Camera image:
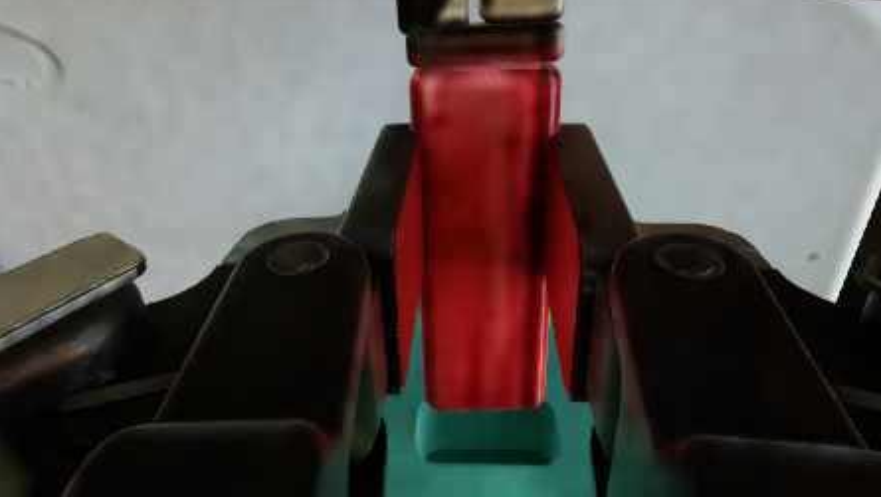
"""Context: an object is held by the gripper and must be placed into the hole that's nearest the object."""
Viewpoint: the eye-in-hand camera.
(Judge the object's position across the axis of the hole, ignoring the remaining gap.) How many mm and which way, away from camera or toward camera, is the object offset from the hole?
2.5 mm toward the camera.

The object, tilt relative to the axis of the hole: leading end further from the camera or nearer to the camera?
nearer

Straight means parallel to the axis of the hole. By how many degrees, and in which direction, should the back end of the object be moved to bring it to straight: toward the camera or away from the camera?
8°, toward the camera

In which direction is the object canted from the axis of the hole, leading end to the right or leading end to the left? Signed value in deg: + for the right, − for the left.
0

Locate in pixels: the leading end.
x=483, y=399

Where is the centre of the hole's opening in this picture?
x=486, y=428

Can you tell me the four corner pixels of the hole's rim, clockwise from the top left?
x=420, y=396, x=553, y=397, x=562, y=465, x=411, y=463

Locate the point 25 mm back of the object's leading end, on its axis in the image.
x=480, y=277

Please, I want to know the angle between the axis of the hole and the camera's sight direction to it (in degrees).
41

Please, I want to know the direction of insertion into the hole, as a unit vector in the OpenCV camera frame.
[0.06, 0.88, 0.48]

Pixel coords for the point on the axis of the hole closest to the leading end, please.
x=484, y=388

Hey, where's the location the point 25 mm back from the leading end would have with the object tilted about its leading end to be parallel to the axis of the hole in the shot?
x=479, y=288

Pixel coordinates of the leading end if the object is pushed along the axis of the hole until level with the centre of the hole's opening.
x=484, y=439
